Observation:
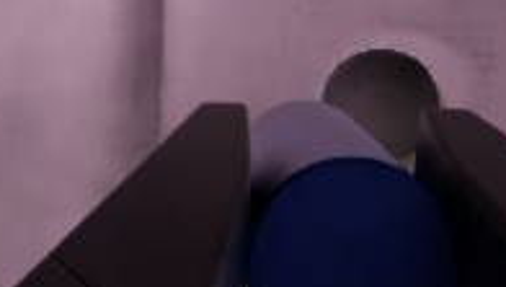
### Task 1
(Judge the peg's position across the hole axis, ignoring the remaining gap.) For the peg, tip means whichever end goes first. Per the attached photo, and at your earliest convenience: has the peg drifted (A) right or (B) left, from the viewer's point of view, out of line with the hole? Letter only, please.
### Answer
B

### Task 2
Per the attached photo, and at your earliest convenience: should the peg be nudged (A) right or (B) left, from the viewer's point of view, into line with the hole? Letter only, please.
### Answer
A

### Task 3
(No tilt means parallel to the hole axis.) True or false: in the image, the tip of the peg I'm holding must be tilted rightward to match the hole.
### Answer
True

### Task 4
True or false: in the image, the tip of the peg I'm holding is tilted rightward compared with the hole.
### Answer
False

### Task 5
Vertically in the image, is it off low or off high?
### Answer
Low
